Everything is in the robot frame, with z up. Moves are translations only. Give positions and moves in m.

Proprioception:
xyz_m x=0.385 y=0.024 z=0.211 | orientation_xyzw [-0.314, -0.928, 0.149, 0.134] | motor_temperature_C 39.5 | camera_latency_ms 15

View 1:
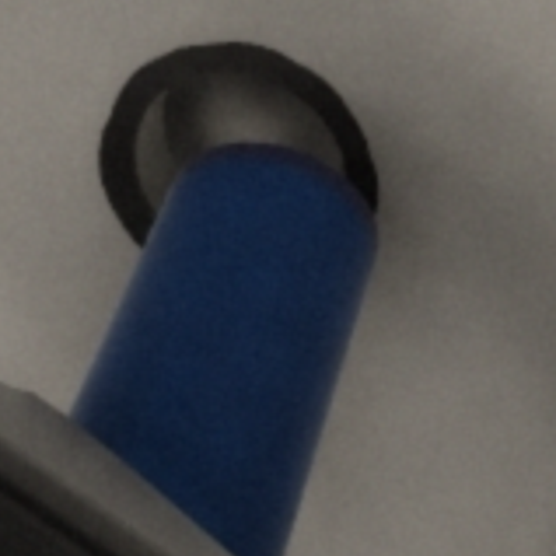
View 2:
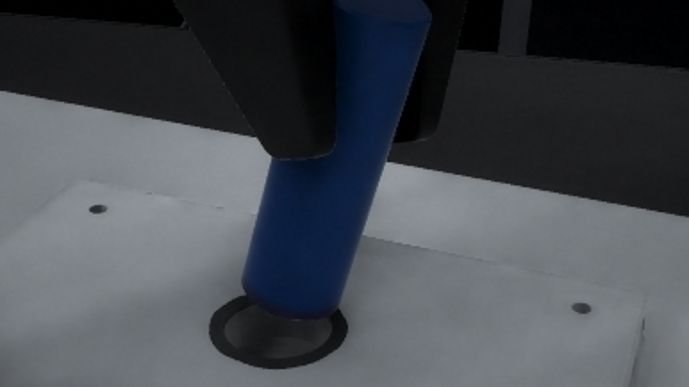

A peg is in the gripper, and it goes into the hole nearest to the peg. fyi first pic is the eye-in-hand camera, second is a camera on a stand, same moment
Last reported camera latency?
15 ms
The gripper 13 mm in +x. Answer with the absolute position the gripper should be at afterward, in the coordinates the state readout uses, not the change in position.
x=0.398 y=0.024 z=0.211
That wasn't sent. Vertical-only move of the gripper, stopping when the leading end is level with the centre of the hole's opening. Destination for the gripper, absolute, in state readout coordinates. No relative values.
x=0.385 y=0.024 z=0.207
